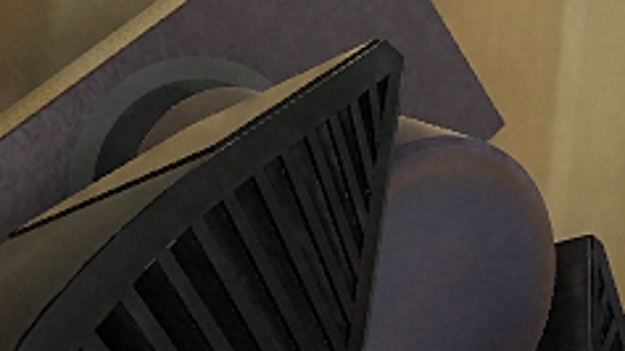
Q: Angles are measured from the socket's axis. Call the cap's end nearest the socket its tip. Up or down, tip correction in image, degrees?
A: Down 12°
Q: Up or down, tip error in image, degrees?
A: Up 12°
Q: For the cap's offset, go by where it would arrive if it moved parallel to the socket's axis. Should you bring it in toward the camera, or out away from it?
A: Out away from it
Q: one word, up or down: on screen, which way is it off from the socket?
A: up
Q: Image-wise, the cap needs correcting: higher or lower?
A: Lower
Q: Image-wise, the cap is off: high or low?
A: High
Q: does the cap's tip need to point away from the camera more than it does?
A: yes
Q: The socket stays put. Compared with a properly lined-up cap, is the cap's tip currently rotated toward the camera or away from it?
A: The tip is rotated 7° toward the camera.
